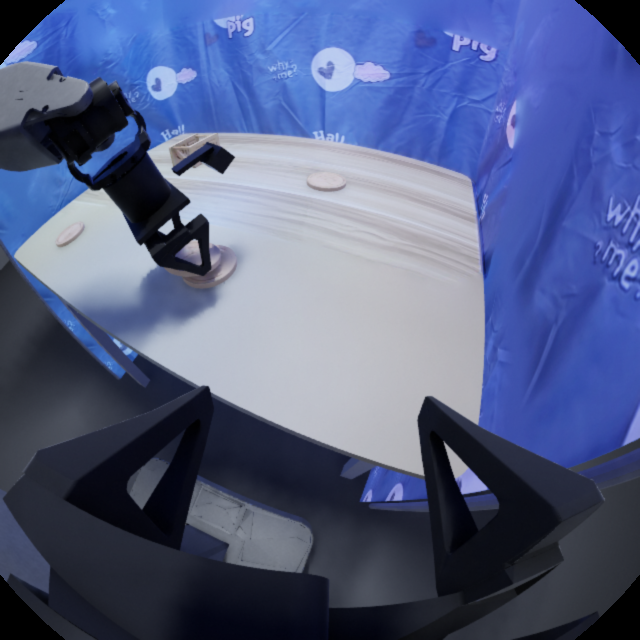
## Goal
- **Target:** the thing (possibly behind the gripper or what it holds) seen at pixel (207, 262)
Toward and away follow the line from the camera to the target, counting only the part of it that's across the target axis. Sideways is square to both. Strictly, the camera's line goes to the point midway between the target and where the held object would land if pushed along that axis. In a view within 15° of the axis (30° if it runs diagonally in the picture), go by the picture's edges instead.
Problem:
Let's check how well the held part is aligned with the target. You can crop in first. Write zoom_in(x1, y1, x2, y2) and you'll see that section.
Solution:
zoom_in(140, 210, 270, 340)
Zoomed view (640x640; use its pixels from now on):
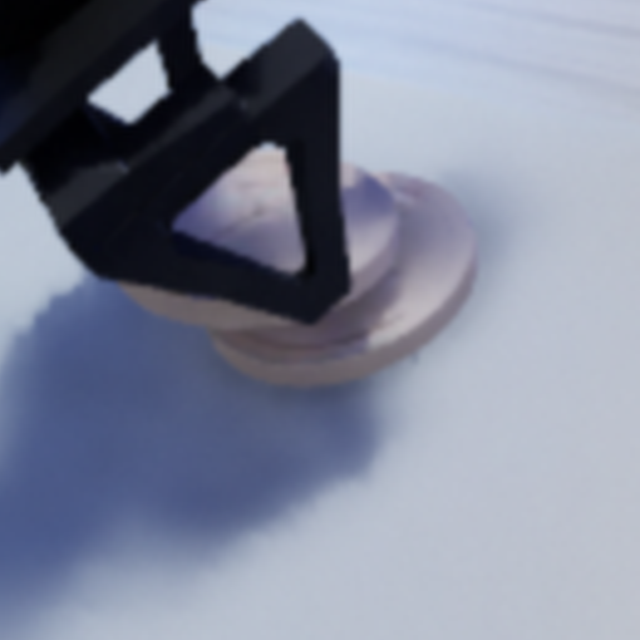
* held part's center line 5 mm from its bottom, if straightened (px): [250, 231]
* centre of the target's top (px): [334, 260]
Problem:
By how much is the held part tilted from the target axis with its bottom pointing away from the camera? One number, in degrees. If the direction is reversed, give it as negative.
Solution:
-5
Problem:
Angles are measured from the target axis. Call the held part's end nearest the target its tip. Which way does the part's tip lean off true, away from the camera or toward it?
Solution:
Toward
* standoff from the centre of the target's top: 11.7 mm
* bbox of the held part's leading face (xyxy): [112, 175, 398, 330]
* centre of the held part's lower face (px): [255, 245]
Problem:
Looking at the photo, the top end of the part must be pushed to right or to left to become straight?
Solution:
left
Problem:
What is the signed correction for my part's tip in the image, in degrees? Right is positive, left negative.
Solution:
14°
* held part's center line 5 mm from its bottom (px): [254, 229]
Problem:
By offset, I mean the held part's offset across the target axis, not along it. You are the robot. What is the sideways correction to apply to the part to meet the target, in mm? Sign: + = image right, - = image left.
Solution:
+19.3 mm
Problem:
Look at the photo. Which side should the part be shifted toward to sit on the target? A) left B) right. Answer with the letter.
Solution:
B
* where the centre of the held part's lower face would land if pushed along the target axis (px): [266, 277]
